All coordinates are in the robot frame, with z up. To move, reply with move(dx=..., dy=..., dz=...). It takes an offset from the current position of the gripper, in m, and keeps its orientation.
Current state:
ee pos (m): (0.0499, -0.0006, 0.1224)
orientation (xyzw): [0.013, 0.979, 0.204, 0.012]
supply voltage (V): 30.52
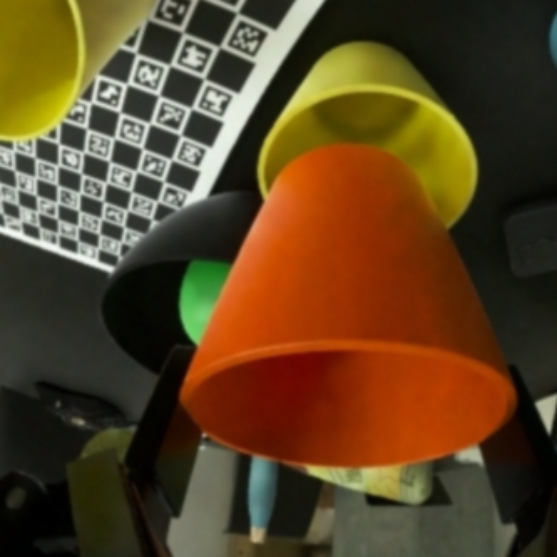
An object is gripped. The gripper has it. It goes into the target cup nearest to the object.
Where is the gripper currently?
(0.0499, -0.0006, 0.1224)
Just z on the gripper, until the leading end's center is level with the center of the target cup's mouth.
move(dx=0.0000, dy=0.0000, dz=-0.0043)
